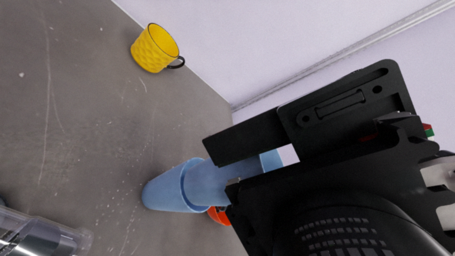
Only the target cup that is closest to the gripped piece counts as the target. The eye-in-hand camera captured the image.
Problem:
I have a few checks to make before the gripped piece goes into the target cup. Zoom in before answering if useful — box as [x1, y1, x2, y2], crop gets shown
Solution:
[110, 46, 320, 256]
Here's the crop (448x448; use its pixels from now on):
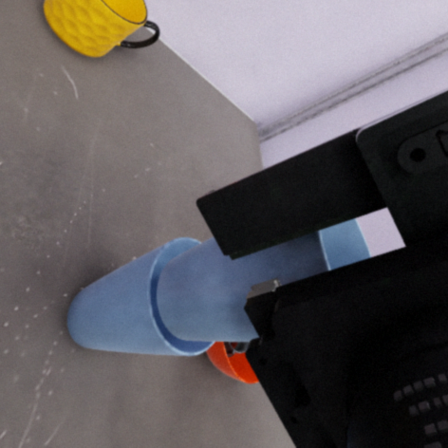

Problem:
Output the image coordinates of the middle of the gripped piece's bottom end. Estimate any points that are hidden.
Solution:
(188, 295)

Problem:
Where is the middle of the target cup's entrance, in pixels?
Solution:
(193, 291)

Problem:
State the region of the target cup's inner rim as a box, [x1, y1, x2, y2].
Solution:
[150, 239, 226, 351]

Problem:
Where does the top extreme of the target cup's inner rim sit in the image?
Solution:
(185, 239)

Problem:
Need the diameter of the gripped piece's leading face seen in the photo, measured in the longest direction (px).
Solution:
85 px

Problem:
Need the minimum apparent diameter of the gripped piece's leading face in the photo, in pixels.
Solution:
59 px

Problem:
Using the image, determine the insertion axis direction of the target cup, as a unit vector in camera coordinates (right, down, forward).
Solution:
[-0.82, 0.35, 0.45]

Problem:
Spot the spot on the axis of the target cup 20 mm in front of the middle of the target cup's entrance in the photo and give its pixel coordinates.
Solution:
(213, 287)

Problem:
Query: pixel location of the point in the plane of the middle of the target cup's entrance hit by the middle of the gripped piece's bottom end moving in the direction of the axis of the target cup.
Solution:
(172, 299)

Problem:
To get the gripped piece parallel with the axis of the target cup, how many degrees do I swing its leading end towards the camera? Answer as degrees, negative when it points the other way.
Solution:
1

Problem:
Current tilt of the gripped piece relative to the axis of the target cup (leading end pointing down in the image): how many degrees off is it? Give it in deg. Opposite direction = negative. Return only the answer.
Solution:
1

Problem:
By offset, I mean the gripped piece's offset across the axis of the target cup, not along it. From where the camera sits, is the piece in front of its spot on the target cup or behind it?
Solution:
in front

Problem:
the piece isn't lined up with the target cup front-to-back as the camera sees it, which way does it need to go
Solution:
back, away from the camera

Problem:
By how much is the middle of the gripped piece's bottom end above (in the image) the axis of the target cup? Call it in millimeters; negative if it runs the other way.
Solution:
-1.7
